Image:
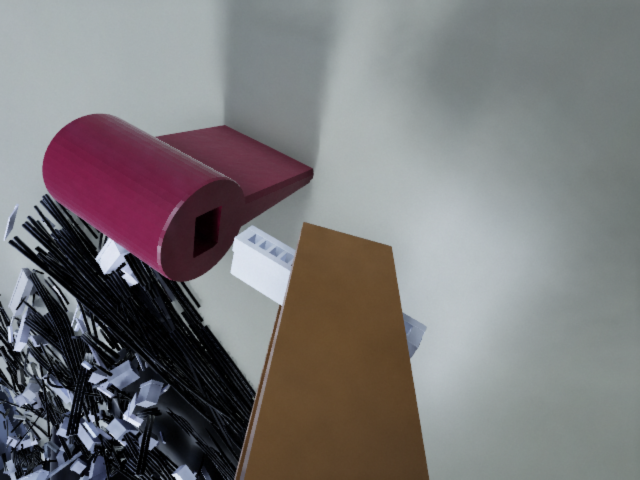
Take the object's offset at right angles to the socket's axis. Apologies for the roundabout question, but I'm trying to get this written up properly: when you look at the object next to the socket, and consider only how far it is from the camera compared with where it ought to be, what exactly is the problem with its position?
It's too close to the camera

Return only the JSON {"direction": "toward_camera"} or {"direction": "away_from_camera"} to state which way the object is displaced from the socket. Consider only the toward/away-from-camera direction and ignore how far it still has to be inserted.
{"direction": "toward_camera"}

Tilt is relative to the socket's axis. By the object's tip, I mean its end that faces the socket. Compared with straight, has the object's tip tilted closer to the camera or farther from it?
Closer to the camera.

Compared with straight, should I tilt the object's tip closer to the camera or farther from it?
Farther from the camera.
